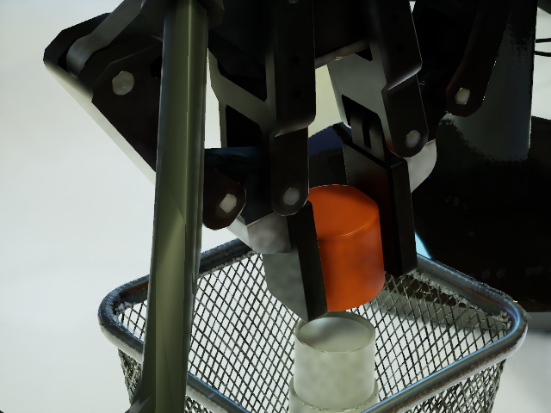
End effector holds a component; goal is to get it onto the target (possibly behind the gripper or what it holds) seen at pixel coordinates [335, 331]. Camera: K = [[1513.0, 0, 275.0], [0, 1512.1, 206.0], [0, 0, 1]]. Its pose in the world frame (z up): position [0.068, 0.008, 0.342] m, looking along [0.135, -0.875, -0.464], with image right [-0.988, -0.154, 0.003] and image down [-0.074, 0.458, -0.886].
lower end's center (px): (337, 281)
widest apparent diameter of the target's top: 80 px
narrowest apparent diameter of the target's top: 43 px
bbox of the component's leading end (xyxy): [289, 253, 384, 311]
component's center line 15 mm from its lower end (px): (332, 239)
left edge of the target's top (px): (294, 330)
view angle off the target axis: 58°
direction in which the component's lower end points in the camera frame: [0.11, 0.82, 0.56]
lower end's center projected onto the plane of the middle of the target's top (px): (335, 336)

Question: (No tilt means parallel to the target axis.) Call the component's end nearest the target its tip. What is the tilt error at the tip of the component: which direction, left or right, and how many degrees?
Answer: Right, 6°

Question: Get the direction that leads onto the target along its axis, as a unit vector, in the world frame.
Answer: [0.00, 0.00, -1.00]

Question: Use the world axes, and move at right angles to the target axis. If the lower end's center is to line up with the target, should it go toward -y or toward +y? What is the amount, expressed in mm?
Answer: 2.9 mm -y

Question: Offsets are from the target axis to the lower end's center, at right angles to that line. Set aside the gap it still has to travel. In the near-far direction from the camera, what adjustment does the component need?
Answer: Move it farther from the camera.

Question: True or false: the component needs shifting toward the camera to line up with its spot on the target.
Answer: False

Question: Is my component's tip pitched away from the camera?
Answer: Yes.

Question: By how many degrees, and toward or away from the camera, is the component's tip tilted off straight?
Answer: 7 degrees, away from the camera.

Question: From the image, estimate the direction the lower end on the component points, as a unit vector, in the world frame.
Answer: [-0.09, -0.13, -0.99]

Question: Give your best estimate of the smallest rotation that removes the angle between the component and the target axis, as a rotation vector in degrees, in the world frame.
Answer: [8, -5, 0]
